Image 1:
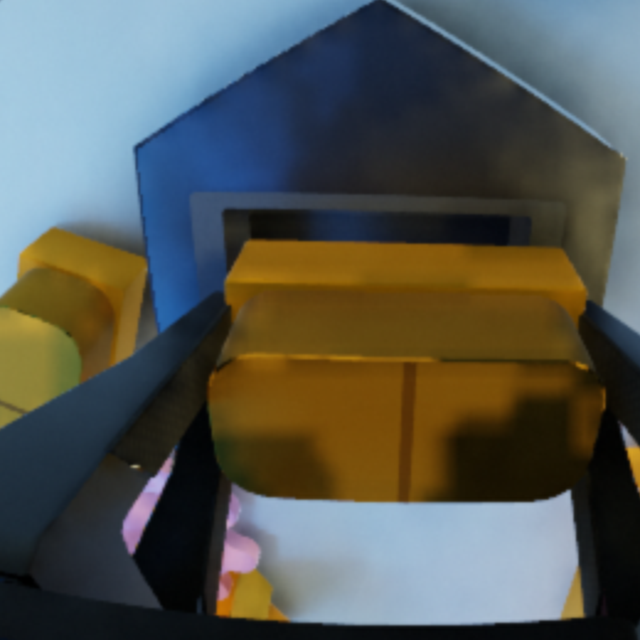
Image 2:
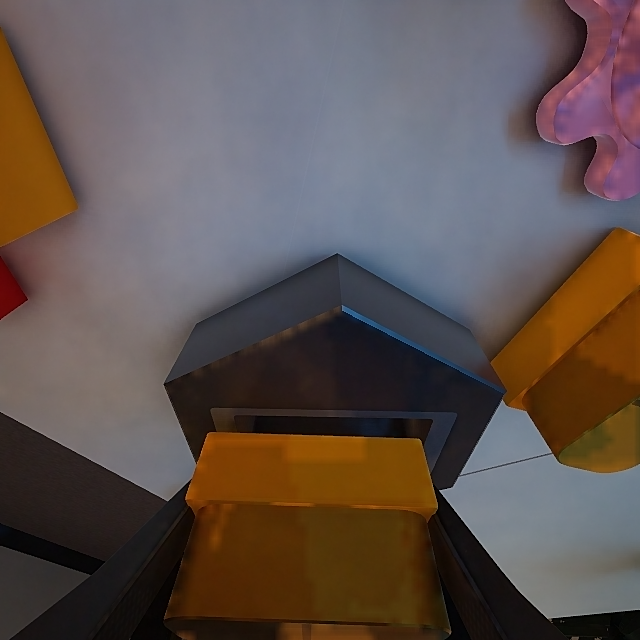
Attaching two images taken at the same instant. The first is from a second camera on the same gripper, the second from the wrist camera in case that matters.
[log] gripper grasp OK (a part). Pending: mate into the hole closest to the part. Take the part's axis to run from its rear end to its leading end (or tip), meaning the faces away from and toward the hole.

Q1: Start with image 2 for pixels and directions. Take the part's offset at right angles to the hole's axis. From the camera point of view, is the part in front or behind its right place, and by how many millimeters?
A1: In front, 3.1 mm

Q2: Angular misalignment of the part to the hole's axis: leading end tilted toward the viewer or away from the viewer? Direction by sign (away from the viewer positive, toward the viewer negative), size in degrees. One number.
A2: 0

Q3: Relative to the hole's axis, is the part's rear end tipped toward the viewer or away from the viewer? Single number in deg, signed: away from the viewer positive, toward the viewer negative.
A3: 0

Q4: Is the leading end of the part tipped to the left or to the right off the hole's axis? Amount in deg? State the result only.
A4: right, 1 deg

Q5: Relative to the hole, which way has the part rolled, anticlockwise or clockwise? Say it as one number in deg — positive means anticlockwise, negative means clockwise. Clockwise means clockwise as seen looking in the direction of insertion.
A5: 0
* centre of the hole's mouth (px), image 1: [374, 282]
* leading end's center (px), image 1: [403, 313]
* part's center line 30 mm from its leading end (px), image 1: [405, 401]
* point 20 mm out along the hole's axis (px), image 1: [370, 330]
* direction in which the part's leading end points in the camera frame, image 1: [0.00, -0.42, 0.91]
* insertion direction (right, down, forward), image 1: [0.01, -0.42, 0.91]
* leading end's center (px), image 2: [313, 462]
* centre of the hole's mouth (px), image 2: [331, 445]
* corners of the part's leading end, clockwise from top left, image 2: [206, 431], [421, 438], [402, 488], [224, 482]
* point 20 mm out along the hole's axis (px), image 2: [333, 507]
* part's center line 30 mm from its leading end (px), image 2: [308, 581]
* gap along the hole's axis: 7.8 mm
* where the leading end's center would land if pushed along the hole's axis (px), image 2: [314, 440]
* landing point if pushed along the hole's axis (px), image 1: [403, 295]

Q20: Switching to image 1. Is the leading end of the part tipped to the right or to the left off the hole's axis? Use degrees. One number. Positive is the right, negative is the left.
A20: -1

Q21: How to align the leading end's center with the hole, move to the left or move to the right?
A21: left
